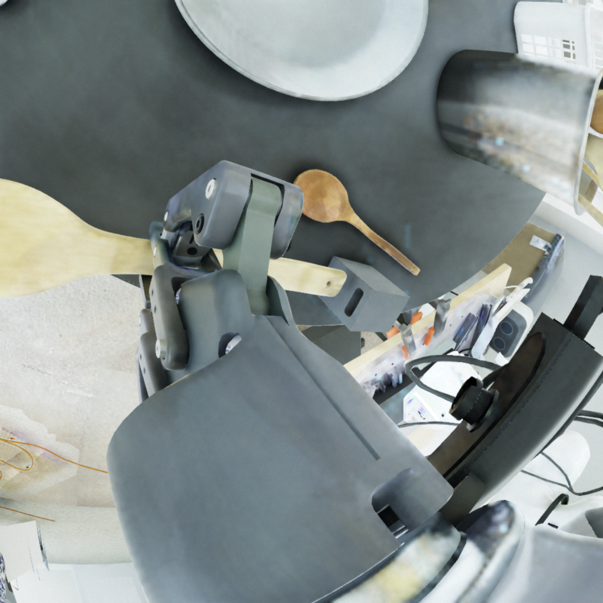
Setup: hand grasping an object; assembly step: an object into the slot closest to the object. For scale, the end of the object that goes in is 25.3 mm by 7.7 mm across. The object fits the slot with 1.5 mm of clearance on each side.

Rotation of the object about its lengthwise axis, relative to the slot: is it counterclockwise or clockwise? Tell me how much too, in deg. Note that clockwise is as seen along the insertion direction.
1° clockwise
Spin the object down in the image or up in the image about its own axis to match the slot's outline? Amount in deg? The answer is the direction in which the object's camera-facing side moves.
1° up
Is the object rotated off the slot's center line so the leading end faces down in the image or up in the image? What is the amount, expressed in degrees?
1° up
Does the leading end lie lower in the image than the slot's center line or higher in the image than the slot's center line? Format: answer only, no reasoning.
higher
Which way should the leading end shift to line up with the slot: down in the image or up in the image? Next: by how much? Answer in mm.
13.8 mm down
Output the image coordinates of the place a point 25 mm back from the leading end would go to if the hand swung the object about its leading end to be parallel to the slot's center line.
(319, 280)
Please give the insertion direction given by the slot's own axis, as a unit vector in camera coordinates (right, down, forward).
[0.79, 0.09, 0.61]
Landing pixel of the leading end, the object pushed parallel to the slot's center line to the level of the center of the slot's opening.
(352, 286)
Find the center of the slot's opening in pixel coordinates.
(353, 302)
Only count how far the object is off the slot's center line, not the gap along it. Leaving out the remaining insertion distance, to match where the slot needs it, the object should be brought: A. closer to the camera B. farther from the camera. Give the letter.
A
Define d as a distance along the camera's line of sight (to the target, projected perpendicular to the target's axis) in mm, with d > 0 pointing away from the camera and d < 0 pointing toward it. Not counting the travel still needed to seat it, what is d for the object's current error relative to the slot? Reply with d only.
4.0
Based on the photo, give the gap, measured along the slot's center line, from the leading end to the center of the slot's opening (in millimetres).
15.1
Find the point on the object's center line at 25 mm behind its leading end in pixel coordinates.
(321, 281)
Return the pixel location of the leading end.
(341, 284)
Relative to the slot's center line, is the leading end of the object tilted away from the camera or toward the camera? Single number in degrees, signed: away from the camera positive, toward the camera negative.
5
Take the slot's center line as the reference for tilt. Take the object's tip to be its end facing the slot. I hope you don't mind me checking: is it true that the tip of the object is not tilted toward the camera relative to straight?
Yes
